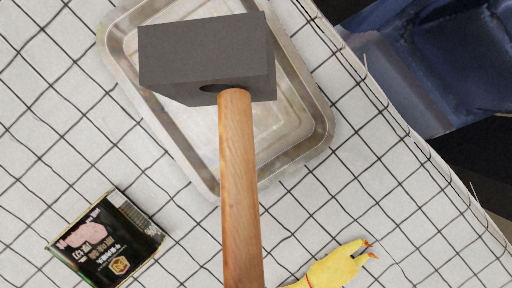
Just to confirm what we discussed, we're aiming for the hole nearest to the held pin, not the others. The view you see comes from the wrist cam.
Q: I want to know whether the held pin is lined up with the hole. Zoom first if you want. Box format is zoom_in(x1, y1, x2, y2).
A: zoom_in(140, 60, 310, 230)
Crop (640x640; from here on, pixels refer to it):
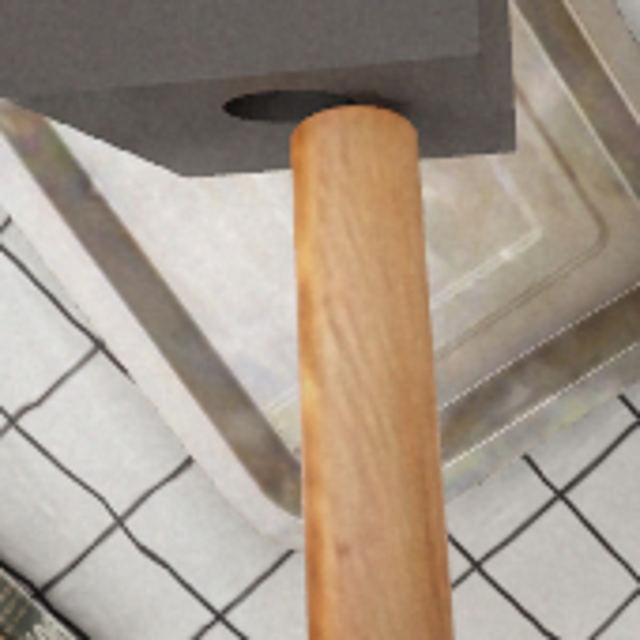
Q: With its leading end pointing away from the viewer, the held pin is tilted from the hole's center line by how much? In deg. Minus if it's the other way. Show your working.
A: If it were straight, the held pin would be seen about 78° from end-on
It's seen about 60° from end-on
Its back end leans 78 - 60 = 18° toward the viewer, so its leading end points away from the viewer
Final answer: 18
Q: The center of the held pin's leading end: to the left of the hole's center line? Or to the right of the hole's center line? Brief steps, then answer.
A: Leading end at (354, 136), hole at (290, 107)
Gap along the axis ≈ 6.6 mm
Pushed straight in, it lands at (352, 105)
Its miss has a component of 62.4 px to the right
Scale that way ≈ 4.88 px/mm
Offset = 62.4 / 4.88 = 12.8 mm
Final answer: Right
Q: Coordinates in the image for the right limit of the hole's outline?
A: (356, 105)
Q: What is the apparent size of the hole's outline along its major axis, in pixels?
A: 134 px
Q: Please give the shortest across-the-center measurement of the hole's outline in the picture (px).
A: 33 px
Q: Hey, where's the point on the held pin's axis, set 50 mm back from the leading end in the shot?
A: (366, 367)
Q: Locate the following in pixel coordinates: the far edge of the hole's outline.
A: (292, 122)
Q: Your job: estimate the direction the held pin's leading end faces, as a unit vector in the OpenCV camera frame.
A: [-0.07, -0.93, 0.35]
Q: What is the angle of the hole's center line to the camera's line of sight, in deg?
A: 76°
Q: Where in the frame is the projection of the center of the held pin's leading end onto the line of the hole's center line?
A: (291, 139)
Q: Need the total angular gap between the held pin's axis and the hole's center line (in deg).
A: 18°
